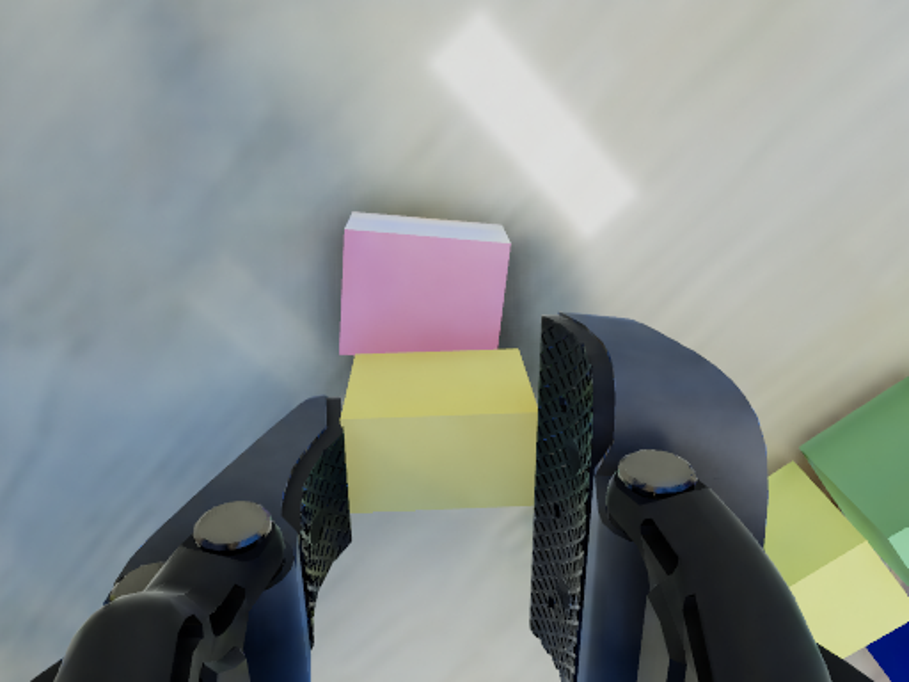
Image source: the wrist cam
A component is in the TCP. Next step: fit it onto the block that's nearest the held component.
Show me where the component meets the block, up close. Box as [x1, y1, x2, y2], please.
[170, 240, 610, 680]
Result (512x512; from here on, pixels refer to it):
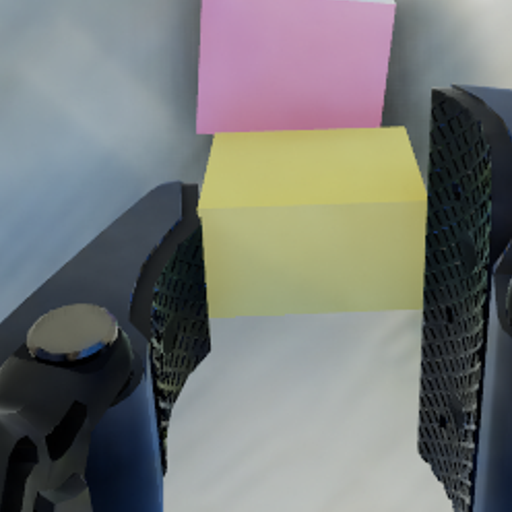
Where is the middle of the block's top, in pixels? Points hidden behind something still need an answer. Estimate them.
(293, 70)
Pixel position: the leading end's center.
(311, 177)
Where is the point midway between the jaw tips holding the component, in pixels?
(313, 207)
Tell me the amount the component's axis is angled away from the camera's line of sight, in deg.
25
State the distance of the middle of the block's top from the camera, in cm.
13.2 cm
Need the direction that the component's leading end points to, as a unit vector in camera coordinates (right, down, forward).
[-0.03, -0.36, 0.93]
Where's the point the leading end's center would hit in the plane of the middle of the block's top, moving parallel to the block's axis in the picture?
(311, 173)
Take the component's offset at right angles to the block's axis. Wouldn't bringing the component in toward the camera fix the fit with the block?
Yes
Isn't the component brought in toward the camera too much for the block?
No
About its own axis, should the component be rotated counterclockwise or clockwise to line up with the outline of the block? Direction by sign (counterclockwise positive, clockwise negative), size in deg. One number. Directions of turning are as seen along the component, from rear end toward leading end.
-7
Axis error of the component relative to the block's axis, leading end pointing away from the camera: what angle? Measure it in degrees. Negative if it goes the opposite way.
0
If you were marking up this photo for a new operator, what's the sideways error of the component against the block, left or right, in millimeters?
Right, 2.6 mm
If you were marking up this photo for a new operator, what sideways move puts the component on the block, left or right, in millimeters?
Left, 2.6 mm
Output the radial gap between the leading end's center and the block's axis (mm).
18.0
